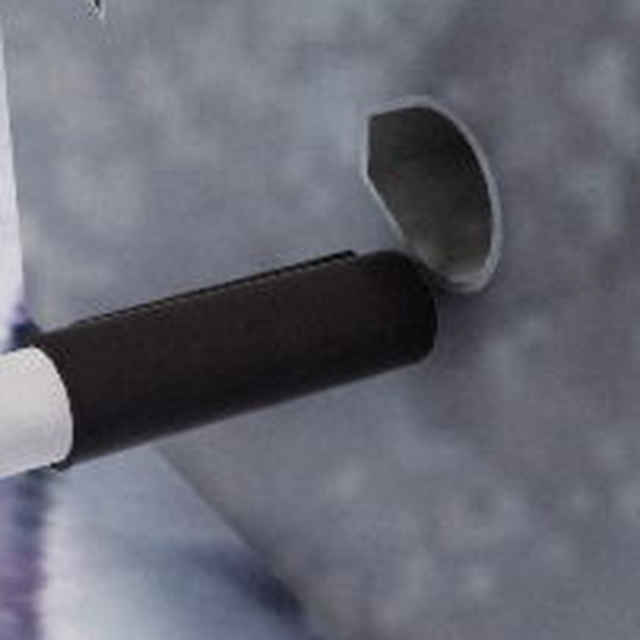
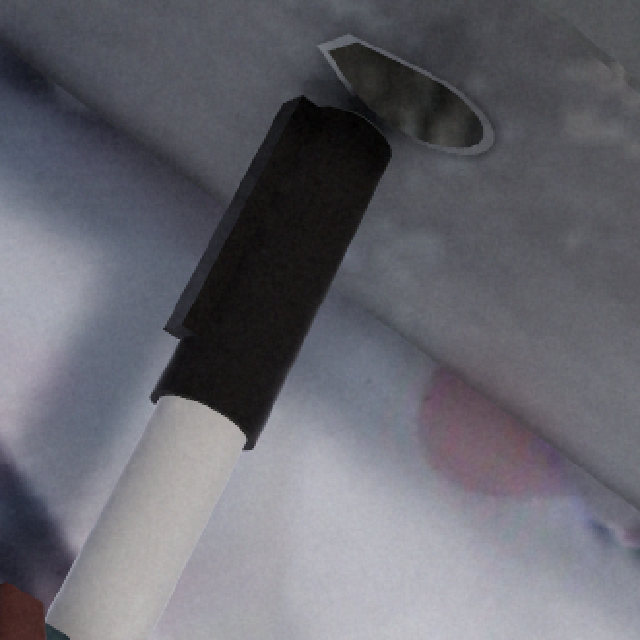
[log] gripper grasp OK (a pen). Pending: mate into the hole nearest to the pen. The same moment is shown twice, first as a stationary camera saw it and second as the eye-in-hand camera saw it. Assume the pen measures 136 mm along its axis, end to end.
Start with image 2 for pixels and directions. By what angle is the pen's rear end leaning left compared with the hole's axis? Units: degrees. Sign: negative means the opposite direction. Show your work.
Leading end at [342, 125]
50 mm back along its center line: [116, 568]
If it were straight, that would be at [91, 563]
The difference has a component of 24.8 px right
At about 10.99 px/mm, that's 24.8 / 10.99 = 2.3 mm
Its rear end leans asin(2.3 / 50) = 3° that way, so its leading end points left
=> -3
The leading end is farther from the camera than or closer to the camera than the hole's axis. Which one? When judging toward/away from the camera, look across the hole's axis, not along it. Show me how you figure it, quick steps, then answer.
Image 2: leading end at [342, 125], hole at [406, 97]
Image 1: leading end at [399, 299], hole at [428, 187]
Let g be the gap along the axis, d the offset away from image 2's camera, and s the offset to the right in image 2
s ≈ -4.2 mm
In image 2 it looks 5.6 mm out along the axis: 0.92 g + 0.4 d = 5.6
In image 1 it looks 8.1 mm across the axis (down is positive): 0.96 d + 0.26 s = 8.1
Solving: g = 1.9 mm, d = 9.6 mm
=> Farther
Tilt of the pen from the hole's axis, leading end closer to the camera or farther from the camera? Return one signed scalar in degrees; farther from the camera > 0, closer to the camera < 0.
5
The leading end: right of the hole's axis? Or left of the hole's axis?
Left
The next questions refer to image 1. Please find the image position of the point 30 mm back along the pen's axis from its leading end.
[83, 385]
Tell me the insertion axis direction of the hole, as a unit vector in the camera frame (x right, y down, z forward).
[0.92, -0.31, 0.24]
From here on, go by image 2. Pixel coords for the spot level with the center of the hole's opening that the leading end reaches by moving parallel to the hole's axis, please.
[351, 109]
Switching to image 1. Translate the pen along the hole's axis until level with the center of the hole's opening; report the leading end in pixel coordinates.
[419, 292]
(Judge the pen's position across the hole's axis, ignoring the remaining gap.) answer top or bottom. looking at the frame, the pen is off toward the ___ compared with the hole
bottom
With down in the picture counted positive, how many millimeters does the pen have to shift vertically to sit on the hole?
-7.9 mm
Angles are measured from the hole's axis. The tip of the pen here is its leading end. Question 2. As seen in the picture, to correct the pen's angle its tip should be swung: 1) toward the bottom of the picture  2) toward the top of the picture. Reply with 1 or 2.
2
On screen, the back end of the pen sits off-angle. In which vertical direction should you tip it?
Down
